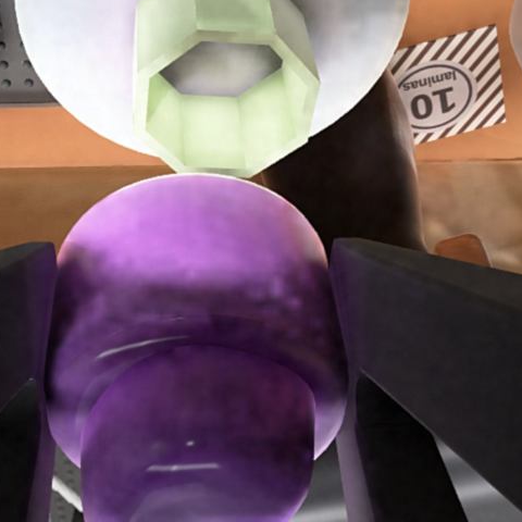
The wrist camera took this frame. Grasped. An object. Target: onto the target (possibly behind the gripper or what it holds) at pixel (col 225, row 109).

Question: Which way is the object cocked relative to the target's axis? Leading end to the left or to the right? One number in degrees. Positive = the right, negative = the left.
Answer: 0
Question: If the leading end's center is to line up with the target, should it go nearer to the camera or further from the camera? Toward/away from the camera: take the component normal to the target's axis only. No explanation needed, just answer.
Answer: nearer
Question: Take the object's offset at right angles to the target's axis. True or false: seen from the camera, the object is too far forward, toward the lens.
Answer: False
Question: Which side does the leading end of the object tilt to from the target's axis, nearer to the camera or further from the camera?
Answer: further
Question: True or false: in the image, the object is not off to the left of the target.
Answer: False
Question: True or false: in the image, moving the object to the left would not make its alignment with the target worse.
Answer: False
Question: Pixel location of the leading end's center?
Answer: [191, 273]
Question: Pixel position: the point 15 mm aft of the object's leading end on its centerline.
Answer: [196, 391]
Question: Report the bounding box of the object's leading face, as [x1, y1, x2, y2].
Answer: [55, 167, 324, 362]
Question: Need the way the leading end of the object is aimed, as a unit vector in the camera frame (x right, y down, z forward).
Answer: [-0.04, -0.62, 0.78]
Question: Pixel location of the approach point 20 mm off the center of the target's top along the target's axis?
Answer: [238, 231]
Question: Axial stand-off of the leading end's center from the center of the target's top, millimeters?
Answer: 20.3 mm
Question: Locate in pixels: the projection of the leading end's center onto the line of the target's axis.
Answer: [238, 234]
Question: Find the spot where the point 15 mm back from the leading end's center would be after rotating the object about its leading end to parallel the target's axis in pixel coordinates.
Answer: [197, 396]
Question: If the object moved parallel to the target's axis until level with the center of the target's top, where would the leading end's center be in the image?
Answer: [184, 147]
